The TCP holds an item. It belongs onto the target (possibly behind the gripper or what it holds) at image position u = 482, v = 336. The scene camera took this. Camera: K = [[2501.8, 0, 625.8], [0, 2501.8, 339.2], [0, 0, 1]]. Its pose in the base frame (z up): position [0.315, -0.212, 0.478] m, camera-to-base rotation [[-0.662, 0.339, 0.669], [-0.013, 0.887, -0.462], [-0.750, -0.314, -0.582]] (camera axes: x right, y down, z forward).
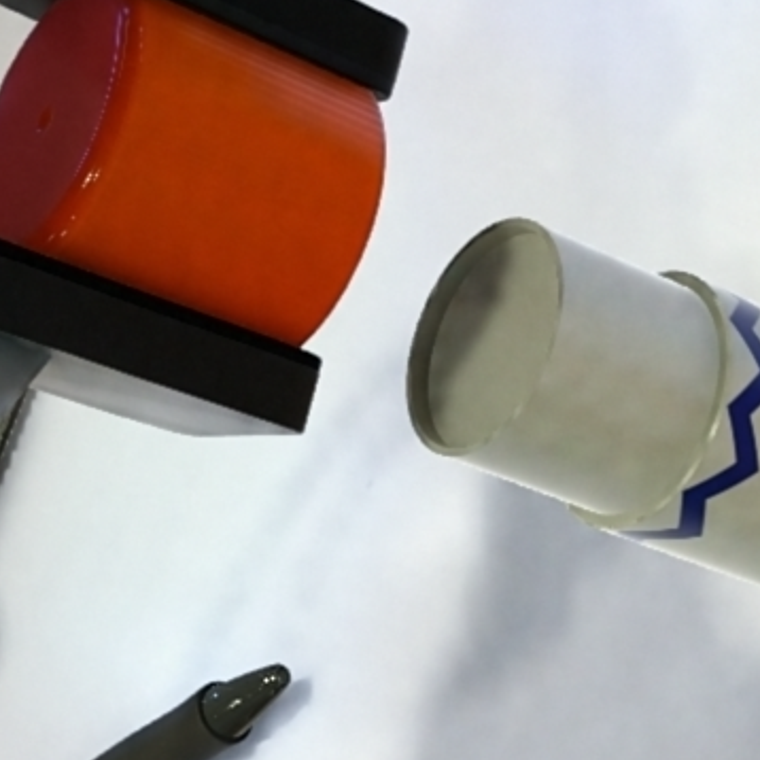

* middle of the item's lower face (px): (295, 224)
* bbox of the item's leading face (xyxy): [209, 77, 388, 372]
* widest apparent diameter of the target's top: 249 px
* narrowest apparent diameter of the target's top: 134 px
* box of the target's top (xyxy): [406, 217, 563, 457]
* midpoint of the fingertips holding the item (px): (308, 234)
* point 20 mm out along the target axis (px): (304, 264)
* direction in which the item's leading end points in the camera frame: [0.75, 0.32, 0.58]
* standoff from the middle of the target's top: 24.1 mm
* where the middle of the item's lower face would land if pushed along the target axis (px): (512, 313)
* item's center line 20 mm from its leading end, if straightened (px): (93, 140)
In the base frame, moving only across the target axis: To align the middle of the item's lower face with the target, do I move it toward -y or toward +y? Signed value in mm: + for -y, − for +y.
-0.6
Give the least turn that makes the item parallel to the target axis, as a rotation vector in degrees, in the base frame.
[0, 0, 0]
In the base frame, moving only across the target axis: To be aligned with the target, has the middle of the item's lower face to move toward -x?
no
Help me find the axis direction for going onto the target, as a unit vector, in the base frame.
[0.00, 0.00, -1.00]
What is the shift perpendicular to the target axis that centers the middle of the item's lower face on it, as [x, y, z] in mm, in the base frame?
[4.4, 0.6, 0.0]
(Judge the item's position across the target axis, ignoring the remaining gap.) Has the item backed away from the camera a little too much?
No
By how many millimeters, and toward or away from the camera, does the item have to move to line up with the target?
3.3 mm away from the camera.
